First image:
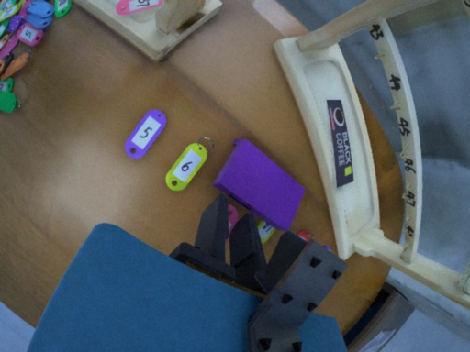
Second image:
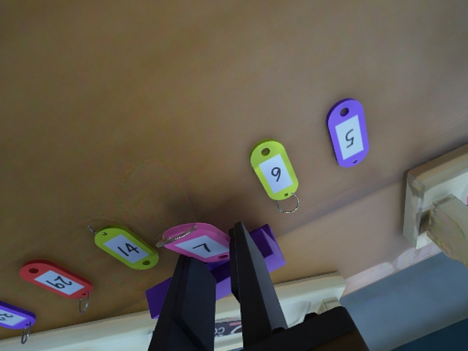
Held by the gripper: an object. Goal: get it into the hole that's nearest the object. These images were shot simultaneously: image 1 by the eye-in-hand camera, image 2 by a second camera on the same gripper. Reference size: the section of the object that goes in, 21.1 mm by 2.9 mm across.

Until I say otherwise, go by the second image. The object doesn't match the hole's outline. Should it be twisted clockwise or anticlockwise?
anticlockwise

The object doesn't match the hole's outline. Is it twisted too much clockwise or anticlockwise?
clockwise

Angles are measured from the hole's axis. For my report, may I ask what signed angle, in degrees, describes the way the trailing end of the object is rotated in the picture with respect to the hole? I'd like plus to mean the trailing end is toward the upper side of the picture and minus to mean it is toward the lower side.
+2°

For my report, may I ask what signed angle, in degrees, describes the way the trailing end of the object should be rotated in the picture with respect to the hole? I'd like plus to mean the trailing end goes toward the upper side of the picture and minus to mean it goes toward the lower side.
-2°

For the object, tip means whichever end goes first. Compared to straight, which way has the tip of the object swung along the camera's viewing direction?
Toward the camera

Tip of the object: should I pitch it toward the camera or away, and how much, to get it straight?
Away, 3°

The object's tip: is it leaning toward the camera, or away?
toward

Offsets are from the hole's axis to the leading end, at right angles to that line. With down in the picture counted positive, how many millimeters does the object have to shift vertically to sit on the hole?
2.5 mm

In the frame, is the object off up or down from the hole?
up

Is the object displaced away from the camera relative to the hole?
No

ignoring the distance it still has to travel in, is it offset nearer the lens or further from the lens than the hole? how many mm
nearer the lens, 4.7 mm
